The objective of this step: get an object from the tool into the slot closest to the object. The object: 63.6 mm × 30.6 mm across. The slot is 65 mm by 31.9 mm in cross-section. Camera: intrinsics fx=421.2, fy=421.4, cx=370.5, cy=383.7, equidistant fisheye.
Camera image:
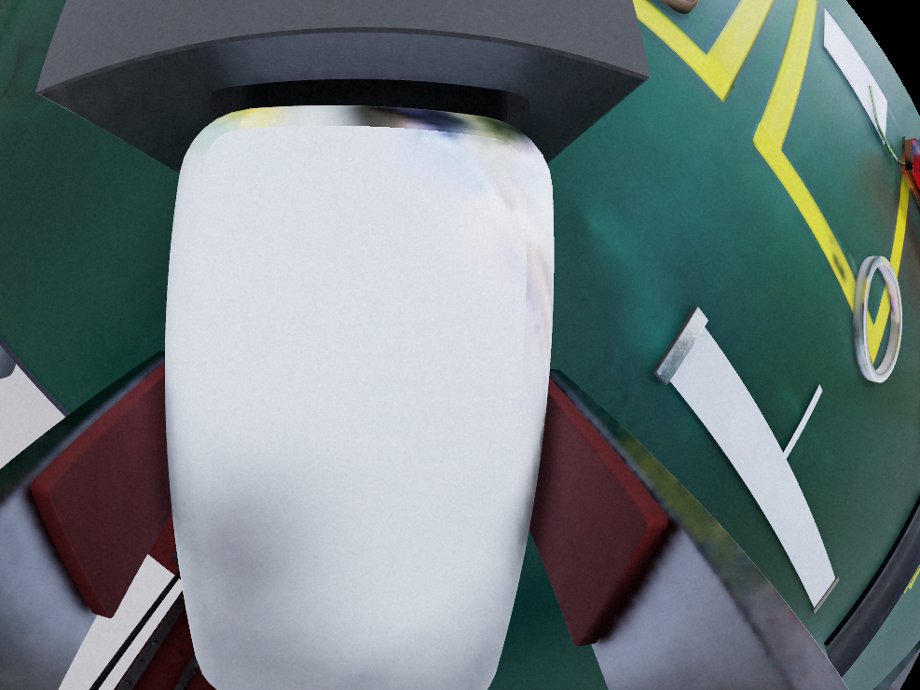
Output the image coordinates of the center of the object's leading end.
(368, 132)

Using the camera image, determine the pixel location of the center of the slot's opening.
(368, 115)

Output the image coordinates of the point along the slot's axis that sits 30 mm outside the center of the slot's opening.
(361, 249)

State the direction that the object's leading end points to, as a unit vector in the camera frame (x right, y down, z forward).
[0.05, -0.99, -0.11]

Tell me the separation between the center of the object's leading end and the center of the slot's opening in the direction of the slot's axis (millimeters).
8

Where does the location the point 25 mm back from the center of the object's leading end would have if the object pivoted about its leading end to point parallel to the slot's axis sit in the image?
(361, 258)

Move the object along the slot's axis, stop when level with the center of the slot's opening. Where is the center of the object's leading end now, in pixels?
(370, 97)

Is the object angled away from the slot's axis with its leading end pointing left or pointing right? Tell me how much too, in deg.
0°

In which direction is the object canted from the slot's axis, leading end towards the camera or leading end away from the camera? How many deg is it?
4° away

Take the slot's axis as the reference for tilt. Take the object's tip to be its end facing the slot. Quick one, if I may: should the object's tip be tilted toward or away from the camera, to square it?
Toward

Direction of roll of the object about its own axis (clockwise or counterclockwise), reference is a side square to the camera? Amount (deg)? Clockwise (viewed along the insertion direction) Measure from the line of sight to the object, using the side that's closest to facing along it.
2° counterclockwise

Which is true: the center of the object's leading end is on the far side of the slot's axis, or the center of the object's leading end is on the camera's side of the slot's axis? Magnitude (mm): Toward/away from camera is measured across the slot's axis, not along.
8 mm to the camera's side

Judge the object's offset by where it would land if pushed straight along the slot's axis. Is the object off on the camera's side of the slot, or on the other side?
the camera's side

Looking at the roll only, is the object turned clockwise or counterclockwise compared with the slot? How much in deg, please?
2° clockwise
